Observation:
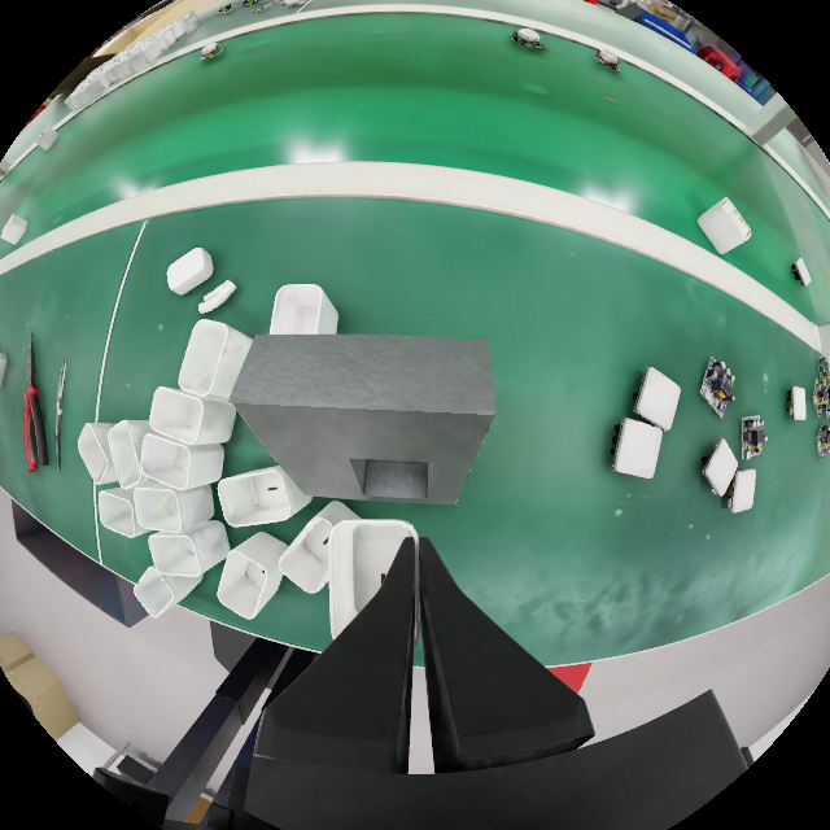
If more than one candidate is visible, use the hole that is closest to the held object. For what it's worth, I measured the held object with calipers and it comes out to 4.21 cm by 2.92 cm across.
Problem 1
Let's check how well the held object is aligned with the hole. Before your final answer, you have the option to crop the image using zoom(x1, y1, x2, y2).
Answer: zoom(270, 430, 480, 640)
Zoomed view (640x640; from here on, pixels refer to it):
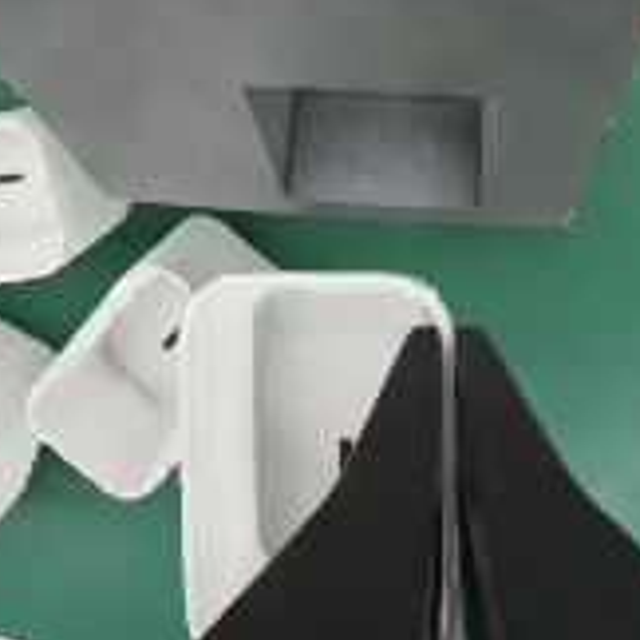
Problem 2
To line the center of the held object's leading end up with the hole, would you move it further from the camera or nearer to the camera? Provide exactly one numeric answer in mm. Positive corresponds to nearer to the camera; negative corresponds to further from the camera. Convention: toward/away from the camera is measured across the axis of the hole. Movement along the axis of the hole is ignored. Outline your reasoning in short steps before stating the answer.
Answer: Leading end at [331, 272], hole at [377, 157]
Gap along the axis ≈ 18.3 mm
Pushed straight in, it lands at [343, 136]
Its miss has a component of 17.9 px nearer to the camera
Scale that way ≈ 2.62 px/mm
Offset = 17.9 / 2.62 = 6.8 mm
=> -6.8
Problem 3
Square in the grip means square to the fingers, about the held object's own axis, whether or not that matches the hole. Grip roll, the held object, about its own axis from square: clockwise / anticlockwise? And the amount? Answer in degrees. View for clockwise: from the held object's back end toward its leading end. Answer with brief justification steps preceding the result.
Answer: Across its leading end, its midline runs from [238, 270] to [426, 271]
Square in the fingers, that would run from [238, 270] to [426, 271]
So it's rolled about 0°
=> 0°
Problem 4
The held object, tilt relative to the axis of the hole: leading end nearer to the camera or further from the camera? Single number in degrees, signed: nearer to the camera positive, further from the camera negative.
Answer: 14
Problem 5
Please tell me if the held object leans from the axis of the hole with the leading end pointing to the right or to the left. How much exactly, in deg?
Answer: 5° left
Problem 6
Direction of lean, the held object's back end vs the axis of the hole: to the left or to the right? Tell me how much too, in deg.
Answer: 5° right
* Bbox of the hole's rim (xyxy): [242, 85, 501, 209]
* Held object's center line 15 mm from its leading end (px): [332, 391]
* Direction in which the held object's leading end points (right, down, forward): [-0.02, -0.95, 0.30]
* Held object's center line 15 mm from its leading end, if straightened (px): [322, 390]
